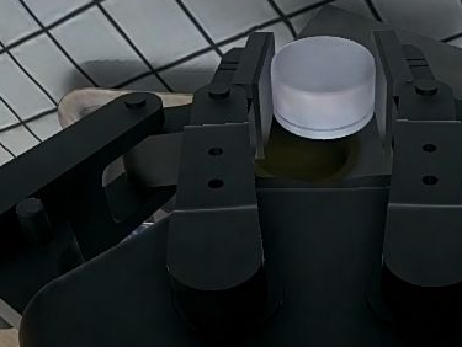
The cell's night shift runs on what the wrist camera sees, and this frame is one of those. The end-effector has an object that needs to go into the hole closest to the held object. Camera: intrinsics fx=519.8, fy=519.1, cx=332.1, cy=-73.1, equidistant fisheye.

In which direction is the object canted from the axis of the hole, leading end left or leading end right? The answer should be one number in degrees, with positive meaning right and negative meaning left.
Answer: 6.7

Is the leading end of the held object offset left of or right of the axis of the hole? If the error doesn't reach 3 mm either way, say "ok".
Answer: Right

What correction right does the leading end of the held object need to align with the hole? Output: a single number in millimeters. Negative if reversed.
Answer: -6.2

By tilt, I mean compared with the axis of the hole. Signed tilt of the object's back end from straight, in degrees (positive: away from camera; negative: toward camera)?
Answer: +7.8°

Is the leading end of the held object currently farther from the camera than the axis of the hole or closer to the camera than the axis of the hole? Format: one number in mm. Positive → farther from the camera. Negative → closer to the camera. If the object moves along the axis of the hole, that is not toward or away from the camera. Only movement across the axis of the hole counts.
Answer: 2.1

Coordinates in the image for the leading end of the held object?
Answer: (323, 106)

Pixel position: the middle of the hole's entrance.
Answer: (299, 141)

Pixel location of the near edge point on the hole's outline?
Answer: (293, 182)

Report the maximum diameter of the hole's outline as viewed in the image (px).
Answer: 103

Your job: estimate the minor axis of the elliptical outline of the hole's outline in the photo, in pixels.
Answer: 77

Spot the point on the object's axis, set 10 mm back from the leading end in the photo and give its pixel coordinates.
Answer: (323, 79)

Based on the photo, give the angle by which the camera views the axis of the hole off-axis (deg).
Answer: 39.4

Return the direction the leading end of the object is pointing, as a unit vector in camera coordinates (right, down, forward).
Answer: [0.01, 0.95, 0.32]

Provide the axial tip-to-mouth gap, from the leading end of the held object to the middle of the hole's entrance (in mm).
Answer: 15.6

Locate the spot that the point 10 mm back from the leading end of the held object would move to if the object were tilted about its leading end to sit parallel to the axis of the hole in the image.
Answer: (326, 83)

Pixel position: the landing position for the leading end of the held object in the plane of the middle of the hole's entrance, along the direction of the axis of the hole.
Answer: (319, 138)
